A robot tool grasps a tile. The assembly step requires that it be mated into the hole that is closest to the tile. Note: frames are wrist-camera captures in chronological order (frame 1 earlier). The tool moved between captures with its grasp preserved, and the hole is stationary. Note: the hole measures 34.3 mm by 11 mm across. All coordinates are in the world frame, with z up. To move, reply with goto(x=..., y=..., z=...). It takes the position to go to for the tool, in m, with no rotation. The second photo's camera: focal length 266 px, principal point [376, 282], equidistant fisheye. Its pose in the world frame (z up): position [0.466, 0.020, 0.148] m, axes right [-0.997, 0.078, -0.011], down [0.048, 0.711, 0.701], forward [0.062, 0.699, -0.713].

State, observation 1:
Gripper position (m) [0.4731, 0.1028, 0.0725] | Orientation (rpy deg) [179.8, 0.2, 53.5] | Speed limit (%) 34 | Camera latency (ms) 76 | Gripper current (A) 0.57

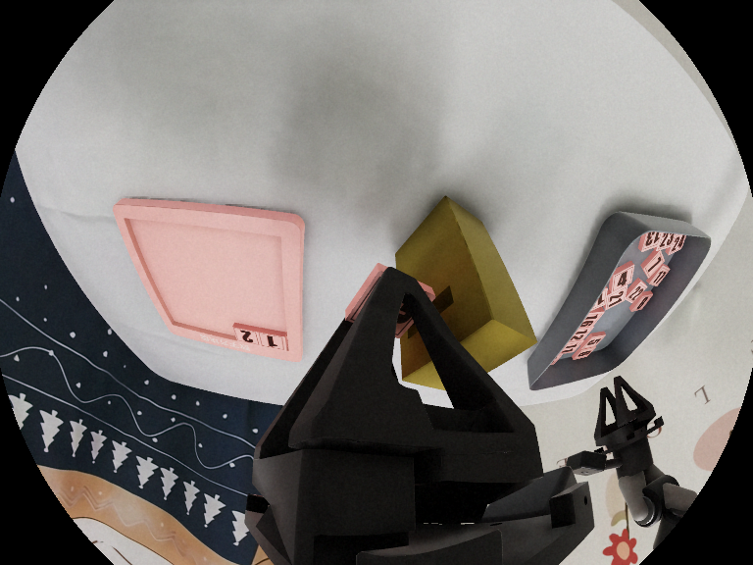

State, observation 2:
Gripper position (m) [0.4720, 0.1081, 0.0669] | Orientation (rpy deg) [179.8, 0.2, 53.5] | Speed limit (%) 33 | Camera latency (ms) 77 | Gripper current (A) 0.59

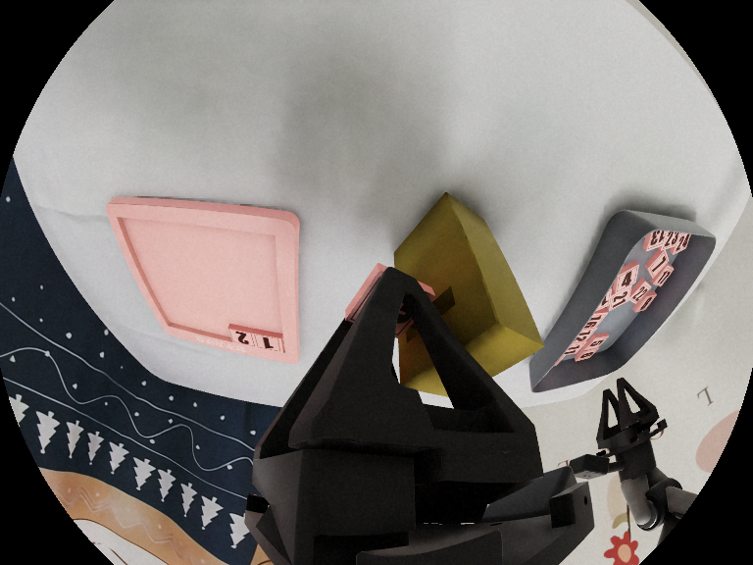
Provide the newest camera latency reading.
77 ms

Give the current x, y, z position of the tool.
[0.4720, 0.1081, 0.0669]

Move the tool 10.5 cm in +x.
goto(x=0.5770, y=0.1081, z=0.0669)
